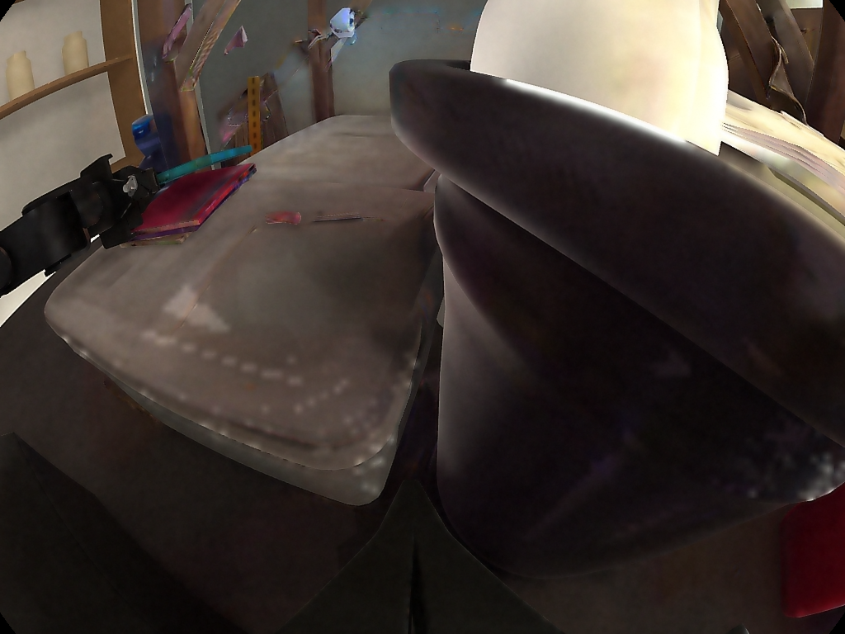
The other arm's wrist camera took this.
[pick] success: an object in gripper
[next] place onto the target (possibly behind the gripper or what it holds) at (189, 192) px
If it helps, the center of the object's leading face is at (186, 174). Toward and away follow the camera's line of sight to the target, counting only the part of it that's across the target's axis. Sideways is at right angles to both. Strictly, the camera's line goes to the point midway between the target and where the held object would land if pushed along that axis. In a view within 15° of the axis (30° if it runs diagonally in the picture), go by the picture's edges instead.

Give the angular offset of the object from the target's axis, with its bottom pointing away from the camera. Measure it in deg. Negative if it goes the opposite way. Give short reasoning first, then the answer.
If it were straight, the object would be seen about 76° from end-on
It's seen about 90° from end-on
Its top leans 90 - 76 = 14° further from the camera, so its bottom points nearer to the camera
Final answer: -14
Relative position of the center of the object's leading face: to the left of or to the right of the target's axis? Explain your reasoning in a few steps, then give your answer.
Bottom at (186, 174), target at (189, 192)
Gap along the axis ≈ 33.0 mm
Pushed straight on, it lands at (191, 193)
Its miss has a component of 2.4 px to the right
Scale that way ≈ 0.63 px/mm
Offset = 2.4 / 0.63 = 3.8 mm
Final answer: Right
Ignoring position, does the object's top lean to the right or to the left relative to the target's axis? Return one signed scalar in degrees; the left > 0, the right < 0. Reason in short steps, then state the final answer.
Bottom at (186, 174)
10 mm back along its center line: (184, 168)
If it were straight, that would be at (185, 168)
The difference has a component of 0.1 px to the left
At about 0.65 px/mm, that's 0.1 / 0.65 = 0.2 mm
Its top leans asin(0.2 / 10) = 1° that way, so its bottom points to the right
Final answer: 1
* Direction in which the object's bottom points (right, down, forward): [0.13, 0.84, 0.53]
